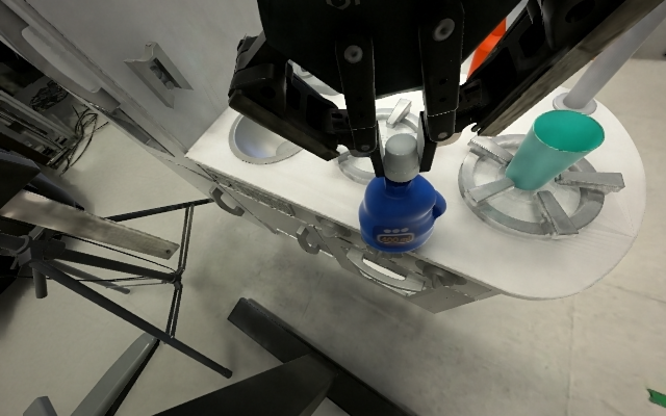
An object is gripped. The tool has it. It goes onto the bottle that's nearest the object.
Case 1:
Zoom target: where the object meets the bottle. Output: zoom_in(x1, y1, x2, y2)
zoom_in(340, 130, 450, 240)
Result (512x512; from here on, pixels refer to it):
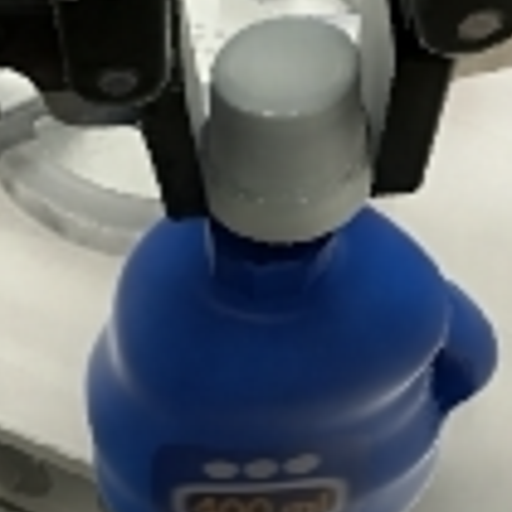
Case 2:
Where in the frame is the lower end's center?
(285, 177)
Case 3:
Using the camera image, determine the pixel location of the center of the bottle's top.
(269, 220)
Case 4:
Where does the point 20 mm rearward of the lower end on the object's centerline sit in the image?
(285, 82)
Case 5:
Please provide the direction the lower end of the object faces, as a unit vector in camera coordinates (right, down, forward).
[0.24, 0.51, 0.83]
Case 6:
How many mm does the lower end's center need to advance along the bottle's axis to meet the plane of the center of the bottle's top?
6.5 mm
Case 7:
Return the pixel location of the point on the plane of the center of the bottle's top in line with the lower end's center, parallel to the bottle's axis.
(282, 202)
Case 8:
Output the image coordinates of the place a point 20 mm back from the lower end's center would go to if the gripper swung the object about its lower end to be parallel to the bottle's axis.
(294, 88)
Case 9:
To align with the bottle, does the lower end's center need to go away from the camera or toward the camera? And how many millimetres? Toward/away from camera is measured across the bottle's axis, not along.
Toward, 3.4 mm
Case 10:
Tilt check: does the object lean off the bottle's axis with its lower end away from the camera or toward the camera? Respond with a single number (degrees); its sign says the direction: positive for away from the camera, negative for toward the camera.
-3
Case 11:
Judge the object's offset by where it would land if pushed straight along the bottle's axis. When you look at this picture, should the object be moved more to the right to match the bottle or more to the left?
left
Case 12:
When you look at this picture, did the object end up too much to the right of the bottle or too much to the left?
right
